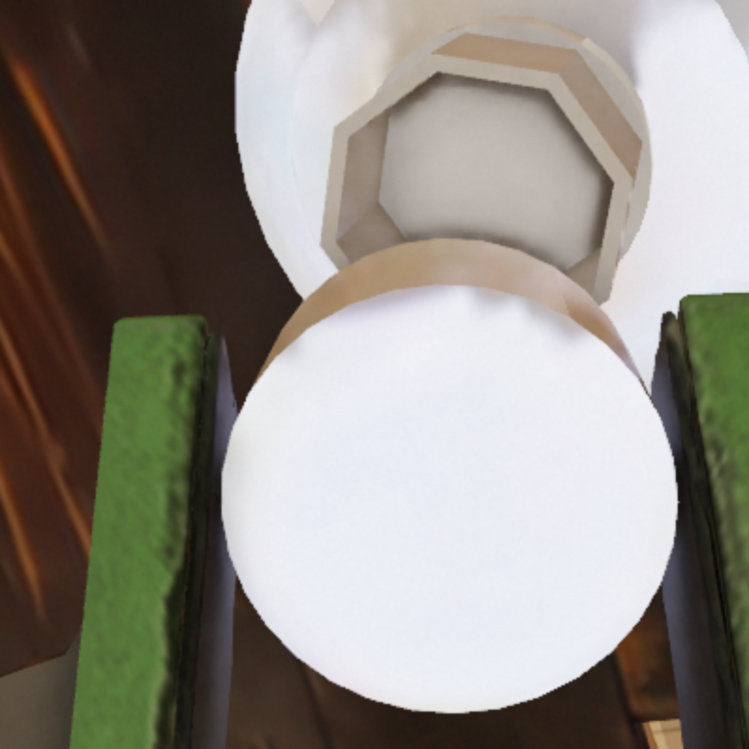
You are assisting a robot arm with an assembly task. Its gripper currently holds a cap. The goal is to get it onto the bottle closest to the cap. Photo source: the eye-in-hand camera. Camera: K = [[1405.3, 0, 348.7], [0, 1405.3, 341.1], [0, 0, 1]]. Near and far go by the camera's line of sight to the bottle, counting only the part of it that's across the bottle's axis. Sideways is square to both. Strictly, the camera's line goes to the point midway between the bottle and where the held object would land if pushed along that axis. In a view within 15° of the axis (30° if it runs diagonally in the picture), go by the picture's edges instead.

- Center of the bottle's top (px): (469, 213)
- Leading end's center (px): (448, 429)
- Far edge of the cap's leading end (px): (359, 586)
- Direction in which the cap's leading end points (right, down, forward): [0.08, -0.25, 0.97]
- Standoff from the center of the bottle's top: 6.5 mm
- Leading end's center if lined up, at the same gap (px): (457, 231)
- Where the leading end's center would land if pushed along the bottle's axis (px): (461, 403)
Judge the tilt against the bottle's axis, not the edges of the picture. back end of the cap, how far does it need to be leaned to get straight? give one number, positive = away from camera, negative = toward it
+8.0°
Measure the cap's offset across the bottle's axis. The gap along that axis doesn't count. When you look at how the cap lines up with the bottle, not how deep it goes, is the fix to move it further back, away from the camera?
No
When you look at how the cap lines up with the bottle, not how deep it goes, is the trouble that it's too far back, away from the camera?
Yes
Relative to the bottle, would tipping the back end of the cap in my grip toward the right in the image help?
No
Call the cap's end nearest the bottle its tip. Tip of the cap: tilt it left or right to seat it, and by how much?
Right by 6.7°
